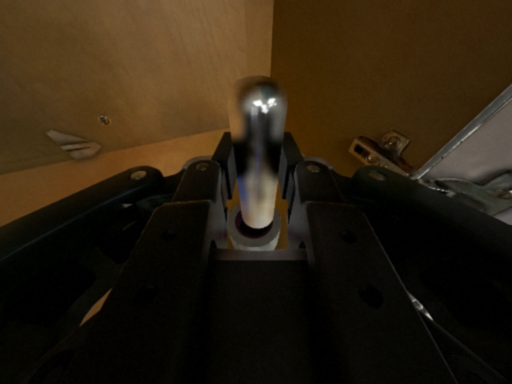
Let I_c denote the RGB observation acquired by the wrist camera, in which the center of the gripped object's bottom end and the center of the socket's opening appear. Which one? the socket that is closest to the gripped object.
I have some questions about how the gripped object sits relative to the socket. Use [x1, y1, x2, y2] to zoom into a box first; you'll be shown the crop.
[180, 100, 340, 260]
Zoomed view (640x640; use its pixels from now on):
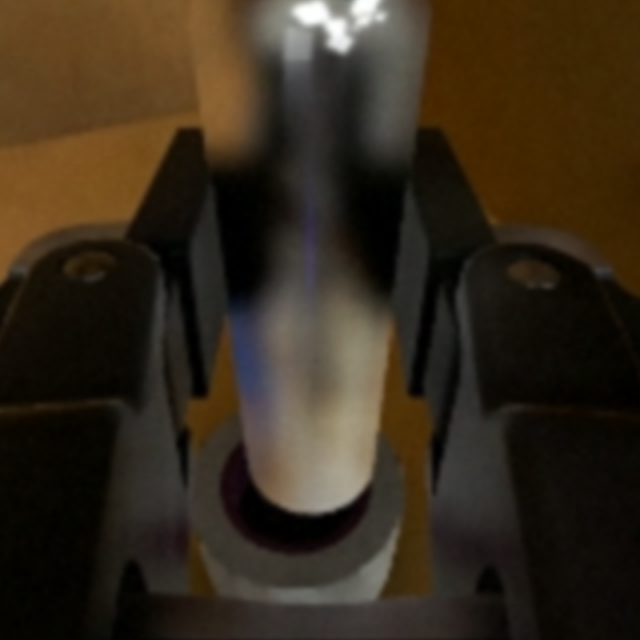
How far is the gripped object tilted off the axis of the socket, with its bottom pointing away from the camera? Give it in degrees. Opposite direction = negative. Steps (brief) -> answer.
If it were straight, the gripped object would be seen about 31° from end-on
It's seen about 34° from end-on
Its upper end leans 34 - 31 = 3° farther from the camera, so its bottom points closer to the camera
Answer: -3
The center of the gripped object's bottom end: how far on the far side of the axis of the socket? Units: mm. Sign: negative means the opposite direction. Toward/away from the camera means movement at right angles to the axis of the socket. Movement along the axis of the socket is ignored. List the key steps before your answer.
Bottom at (310, 461), socket at (295, 481)
Gap along the axis ≈ 15.6 mm
Pushed straight in, it lands at (311, 497)
Its miss has a component of 16.2 px closer to the camera
Scale that way ≈ 3.89 px/mm
Offset = 16.2 / 3.89 = 4.2 mm
Answer: -4.2
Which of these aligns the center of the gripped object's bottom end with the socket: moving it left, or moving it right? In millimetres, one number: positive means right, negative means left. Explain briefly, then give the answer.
Bottom at (310, 461), socket at (295, 481)
Gap along the axis ≈ 15.6 mm
Pushed straight in, it lands at (311, 497)
Its miss has a component of 15.4 px right
Scale that way ≈ 4.33 px/mm
Offset = 15.4 / 4.33 = 3.6 mm
Answer: -3.6
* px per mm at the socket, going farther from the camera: 3.8
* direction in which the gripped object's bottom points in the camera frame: [0.01, 0.69, 0.73]
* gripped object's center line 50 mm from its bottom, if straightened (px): (308, 284)
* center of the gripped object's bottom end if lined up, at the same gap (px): (293, 445)
